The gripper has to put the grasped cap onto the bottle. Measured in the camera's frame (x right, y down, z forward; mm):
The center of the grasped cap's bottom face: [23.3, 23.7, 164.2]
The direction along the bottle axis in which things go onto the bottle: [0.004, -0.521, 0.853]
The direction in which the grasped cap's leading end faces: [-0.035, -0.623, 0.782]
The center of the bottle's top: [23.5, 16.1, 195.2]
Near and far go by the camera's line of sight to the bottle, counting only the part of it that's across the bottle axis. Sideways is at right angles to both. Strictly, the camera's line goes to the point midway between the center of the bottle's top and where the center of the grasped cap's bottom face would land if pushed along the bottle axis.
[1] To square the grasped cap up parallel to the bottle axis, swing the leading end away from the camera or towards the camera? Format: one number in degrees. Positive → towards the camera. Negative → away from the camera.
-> -7

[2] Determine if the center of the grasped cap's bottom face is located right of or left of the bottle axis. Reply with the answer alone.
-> Right

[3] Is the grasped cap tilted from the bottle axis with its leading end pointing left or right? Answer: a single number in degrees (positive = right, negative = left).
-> -1

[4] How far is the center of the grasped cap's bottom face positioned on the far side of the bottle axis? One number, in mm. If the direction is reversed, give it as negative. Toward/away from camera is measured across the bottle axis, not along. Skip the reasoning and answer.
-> -10
